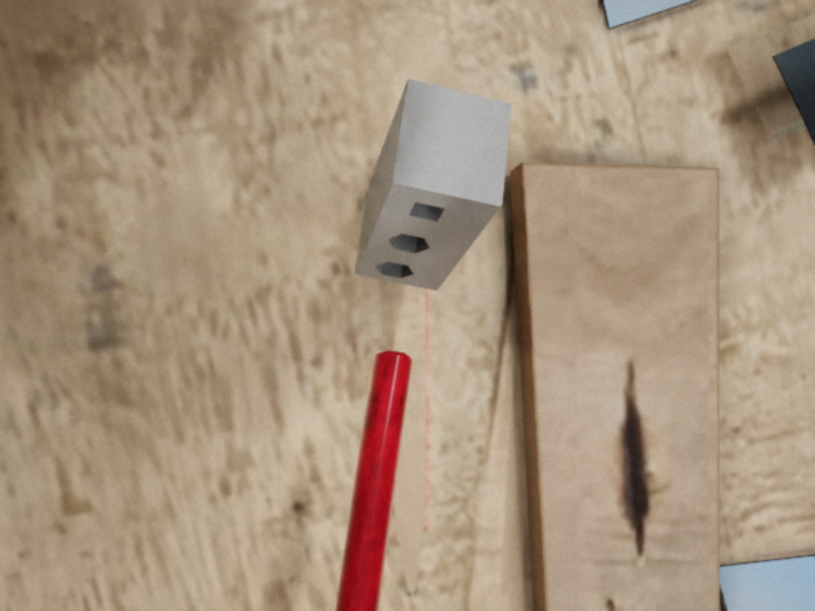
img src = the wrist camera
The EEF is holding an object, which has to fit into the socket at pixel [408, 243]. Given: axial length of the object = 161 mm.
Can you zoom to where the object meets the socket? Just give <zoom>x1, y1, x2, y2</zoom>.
<zoom>180, 110, 640, 570</zoom>
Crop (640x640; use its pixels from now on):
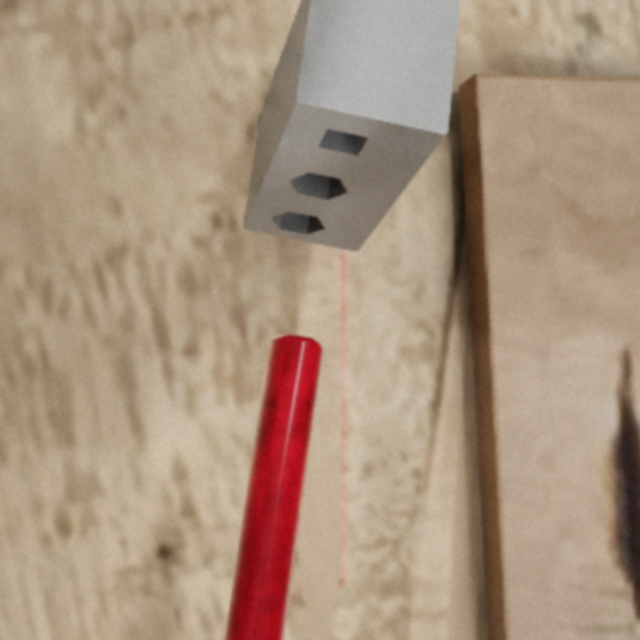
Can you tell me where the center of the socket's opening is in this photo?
(318, 186)
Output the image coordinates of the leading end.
(297, 338)
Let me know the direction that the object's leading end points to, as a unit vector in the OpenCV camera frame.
[0.14, -0.96, 0.24]
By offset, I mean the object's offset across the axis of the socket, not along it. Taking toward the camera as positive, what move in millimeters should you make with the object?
-9 mm
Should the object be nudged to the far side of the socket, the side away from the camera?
Yes
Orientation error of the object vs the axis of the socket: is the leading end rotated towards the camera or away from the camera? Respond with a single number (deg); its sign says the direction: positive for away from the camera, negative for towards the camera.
-6
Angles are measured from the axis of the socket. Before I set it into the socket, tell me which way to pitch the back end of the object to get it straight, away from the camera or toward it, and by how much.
Toward the camera by 6°
